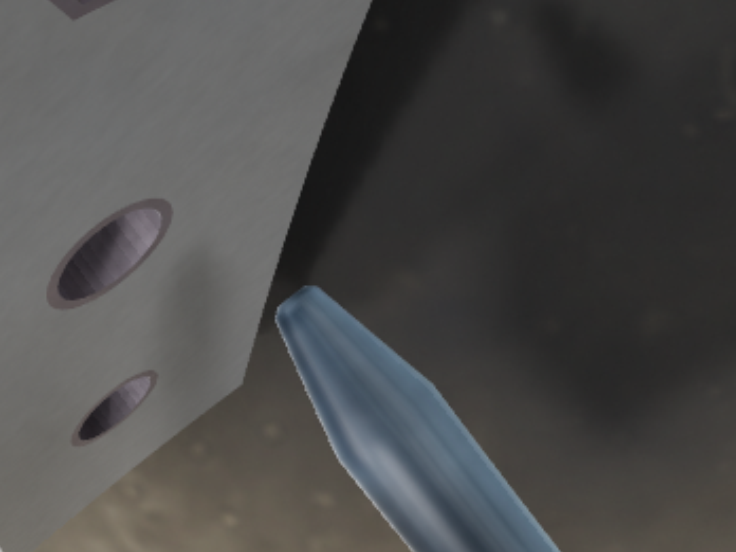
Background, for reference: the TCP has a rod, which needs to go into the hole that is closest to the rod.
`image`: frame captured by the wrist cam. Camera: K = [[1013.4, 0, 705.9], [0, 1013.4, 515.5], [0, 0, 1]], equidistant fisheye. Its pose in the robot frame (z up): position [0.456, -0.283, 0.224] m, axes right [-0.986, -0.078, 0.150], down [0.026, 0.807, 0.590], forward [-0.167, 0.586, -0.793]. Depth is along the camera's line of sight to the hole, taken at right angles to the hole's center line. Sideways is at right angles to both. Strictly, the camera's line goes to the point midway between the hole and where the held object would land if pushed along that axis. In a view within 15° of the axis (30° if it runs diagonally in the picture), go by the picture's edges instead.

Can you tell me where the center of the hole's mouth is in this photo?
[110, 254]

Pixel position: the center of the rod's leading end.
[291, 296]

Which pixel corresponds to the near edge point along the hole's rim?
[91, 236]

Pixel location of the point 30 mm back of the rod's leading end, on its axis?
[437, 488]

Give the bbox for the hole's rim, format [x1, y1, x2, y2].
[58, 208, 161, 300]

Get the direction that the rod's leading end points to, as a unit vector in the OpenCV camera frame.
[-0.53, -0.76, -0.38]

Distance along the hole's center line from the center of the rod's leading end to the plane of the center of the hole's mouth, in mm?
21 mm

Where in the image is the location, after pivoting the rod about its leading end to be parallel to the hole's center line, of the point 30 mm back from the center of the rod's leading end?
[449, 486]

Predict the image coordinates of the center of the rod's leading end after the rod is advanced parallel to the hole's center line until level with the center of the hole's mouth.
[191, 170]

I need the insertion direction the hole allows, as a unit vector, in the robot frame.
[0.64, -0.66, -0.41]

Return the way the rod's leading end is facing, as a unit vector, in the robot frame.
[0.57, -0.79, -0.22]

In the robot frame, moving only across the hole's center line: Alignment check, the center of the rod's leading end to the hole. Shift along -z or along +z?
+z

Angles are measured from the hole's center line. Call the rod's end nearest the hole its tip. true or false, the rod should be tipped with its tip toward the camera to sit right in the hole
false

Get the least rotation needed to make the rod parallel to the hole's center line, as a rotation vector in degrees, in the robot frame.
[10, 5, 8]
